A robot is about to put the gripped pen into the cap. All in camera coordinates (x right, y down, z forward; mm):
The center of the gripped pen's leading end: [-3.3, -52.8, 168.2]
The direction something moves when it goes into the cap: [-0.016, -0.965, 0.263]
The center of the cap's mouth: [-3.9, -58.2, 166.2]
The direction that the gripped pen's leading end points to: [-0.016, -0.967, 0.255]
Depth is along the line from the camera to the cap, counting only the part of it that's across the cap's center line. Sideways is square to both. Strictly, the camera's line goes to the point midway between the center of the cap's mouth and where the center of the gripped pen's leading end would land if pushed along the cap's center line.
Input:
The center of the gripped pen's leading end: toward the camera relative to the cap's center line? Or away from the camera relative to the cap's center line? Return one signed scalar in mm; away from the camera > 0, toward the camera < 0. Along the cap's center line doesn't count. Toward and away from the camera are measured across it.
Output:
3.4

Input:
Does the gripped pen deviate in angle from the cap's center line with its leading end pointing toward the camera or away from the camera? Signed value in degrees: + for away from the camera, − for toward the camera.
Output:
-0.5

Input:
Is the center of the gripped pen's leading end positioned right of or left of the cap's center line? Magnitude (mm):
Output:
right, 0.6 mm
